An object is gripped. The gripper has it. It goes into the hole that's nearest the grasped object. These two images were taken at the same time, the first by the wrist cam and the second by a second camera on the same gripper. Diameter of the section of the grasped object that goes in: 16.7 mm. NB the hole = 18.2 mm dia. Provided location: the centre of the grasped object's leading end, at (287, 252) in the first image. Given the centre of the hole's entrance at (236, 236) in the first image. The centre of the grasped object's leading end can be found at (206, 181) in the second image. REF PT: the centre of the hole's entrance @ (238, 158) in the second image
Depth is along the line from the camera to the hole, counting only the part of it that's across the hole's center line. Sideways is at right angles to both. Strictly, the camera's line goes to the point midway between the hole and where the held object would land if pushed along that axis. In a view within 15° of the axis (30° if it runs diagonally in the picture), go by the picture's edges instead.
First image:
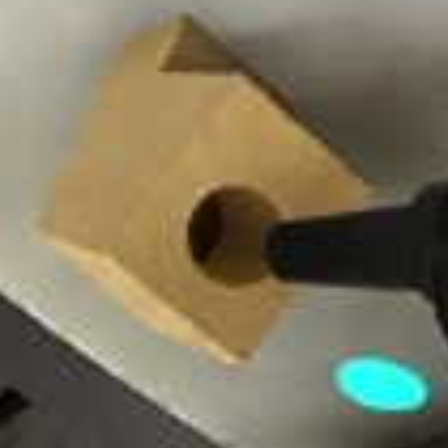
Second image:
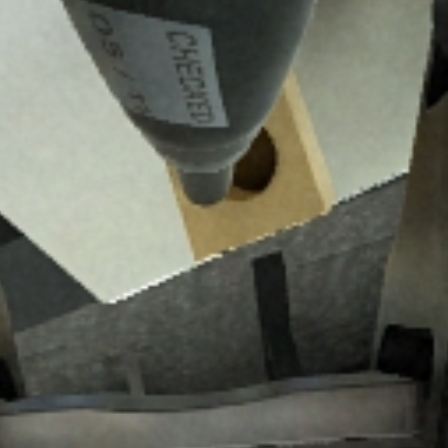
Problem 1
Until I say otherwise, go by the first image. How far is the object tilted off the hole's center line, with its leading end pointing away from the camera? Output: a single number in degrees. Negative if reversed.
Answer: -23
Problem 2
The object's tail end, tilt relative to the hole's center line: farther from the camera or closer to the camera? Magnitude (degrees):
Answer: farther, 23°
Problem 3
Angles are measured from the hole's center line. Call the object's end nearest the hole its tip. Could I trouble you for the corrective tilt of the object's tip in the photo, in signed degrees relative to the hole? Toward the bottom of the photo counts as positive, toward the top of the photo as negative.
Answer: -11°
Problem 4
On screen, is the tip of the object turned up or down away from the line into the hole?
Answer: down
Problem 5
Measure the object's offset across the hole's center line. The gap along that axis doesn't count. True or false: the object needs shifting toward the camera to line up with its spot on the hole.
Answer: False
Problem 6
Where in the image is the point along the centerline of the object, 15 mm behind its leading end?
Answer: (364, 250)
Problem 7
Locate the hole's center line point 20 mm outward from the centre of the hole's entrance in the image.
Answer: (286, 248)
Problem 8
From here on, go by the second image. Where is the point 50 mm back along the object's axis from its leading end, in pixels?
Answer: (199, 66)
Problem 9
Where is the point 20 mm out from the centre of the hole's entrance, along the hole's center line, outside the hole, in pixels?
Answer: (224, 162)
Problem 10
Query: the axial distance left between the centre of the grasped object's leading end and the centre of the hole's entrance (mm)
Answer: 28.7 mm
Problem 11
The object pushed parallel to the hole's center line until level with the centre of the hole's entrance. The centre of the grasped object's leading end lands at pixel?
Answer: (227, 173)
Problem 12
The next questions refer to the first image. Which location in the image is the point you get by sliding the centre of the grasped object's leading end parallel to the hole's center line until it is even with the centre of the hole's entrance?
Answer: (215, 234)
